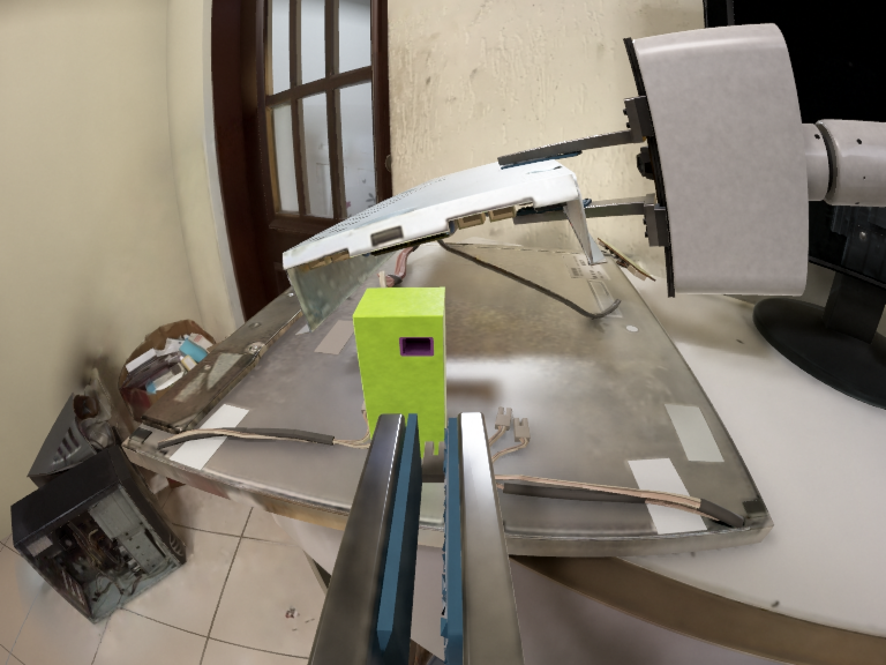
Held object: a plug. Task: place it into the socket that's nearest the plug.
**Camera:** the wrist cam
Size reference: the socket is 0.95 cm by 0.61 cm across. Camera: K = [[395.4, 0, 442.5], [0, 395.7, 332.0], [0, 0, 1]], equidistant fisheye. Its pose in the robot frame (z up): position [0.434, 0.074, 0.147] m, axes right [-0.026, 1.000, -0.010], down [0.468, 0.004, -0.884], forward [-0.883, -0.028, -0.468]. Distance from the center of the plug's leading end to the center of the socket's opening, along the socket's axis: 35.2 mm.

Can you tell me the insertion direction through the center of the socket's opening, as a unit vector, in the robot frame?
[-1.00, 0.00, 0.00]
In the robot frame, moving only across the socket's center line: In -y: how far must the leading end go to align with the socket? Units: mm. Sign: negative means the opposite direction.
+7.9
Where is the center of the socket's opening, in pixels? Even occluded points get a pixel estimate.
(416, 346)
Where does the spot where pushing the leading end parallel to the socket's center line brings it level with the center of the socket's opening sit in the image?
(440, 374)
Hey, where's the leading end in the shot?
(436, 445)
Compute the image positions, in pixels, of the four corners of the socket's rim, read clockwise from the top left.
(401, 338), (430, 338), (431, 354), (403, 354)
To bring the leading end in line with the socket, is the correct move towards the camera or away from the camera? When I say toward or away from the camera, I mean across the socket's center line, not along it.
Towards
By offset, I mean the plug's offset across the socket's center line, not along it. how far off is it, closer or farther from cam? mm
farther, 10.0 mm
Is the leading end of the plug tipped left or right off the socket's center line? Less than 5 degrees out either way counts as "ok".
ok
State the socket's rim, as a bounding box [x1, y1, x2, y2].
[401, 338, 431, 354]
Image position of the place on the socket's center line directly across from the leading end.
(405, 414)
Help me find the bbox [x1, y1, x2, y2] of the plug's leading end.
[425, 440, 448, 449]
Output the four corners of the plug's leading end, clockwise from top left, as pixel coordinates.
(425, 440), (447, 440), (448, 449), (425, 449)
